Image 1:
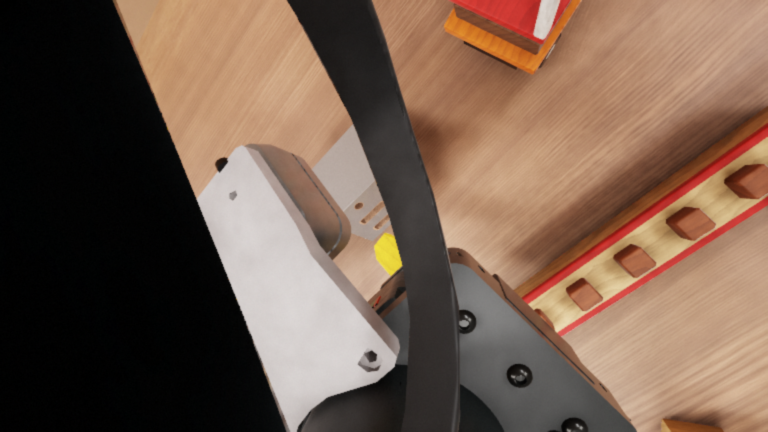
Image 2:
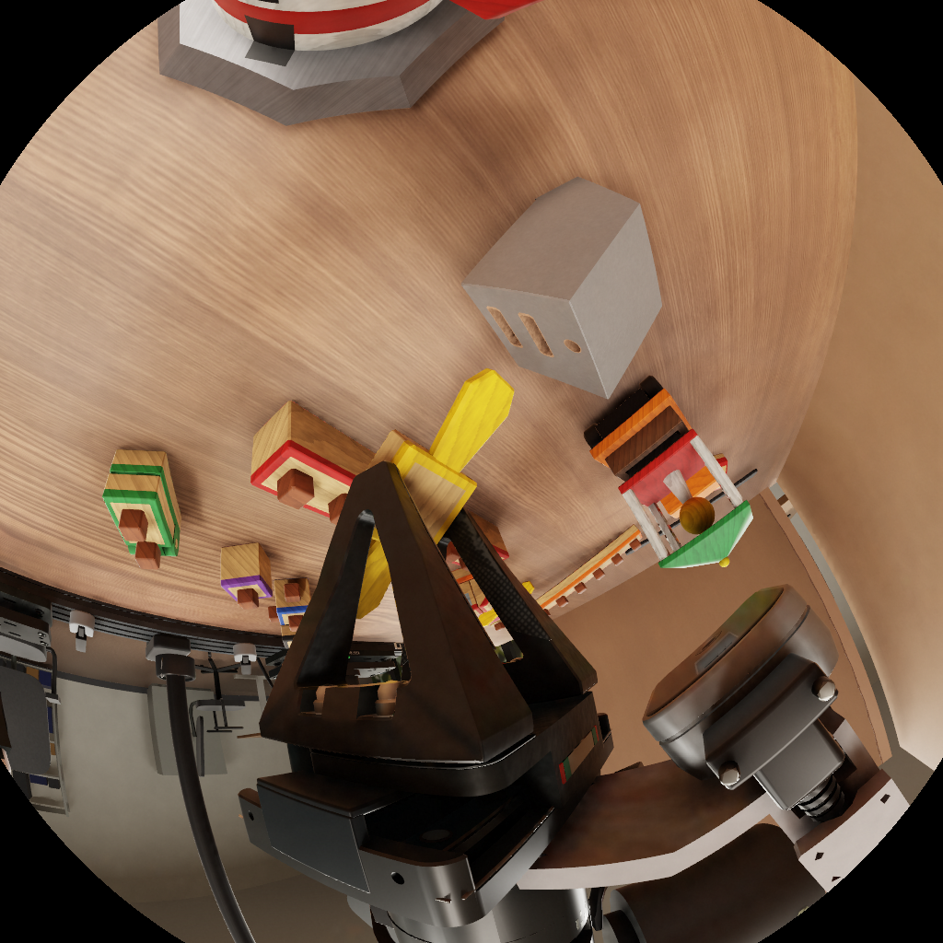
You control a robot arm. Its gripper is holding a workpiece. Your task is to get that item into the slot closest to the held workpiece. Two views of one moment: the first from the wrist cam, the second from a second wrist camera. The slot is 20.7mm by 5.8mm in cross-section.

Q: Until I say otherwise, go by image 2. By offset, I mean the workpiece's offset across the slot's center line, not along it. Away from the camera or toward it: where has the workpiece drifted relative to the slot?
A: Toward it
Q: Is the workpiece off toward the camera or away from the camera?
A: toward the camera
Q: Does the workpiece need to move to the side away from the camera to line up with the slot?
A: Yes
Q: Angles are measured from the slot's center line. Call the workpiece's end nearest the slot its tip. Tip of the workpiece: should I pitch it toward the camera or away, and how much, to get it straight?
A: Away, 5°
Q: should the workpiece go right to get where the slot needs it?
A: yes
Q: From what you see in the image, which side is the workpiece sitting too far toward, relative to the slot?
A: The left
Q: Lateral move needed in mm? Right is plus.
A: 1 mm
